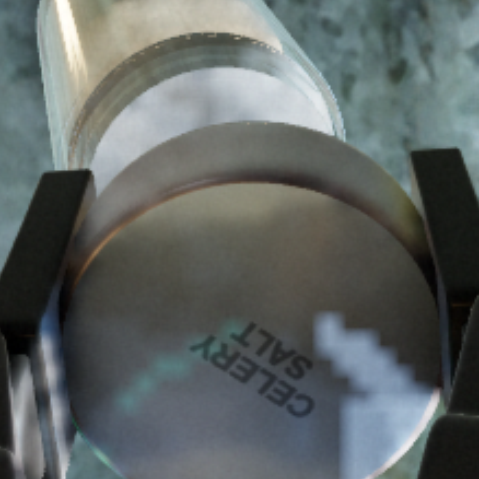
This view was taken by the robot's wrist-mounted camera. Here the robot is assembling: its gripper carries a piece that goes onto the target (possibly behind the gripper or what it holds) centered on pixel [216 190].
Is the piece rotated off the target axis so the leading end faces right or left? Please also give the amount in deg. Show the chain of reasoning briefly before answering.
Leading end at (252, 288)
10 mm back along its center line: (251, 333)
If it were straight, that would be at (270, 332)
The difference has a component of 18.2 px left
At about 8.7 px/mm, that's 18.2 / 8.7 = 2.1 mm
Its tail end leans asin(2.1 / 10) = 12° that way, so its leading end points right
Answer: right, 12°
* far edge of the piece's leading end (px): (311, 437)
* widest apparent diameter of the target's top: 281 px
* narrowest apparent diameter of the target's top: 248 px
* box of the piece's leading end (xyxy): [68, 119, 436, 443]
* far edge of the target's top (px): (263, 302)

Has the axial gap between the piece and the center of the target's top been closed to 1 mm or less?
no
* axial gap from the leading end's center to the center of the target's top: 24.7 mm
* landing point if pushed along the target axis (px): (216, 201)
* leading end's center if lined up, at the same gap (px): (253, 276)
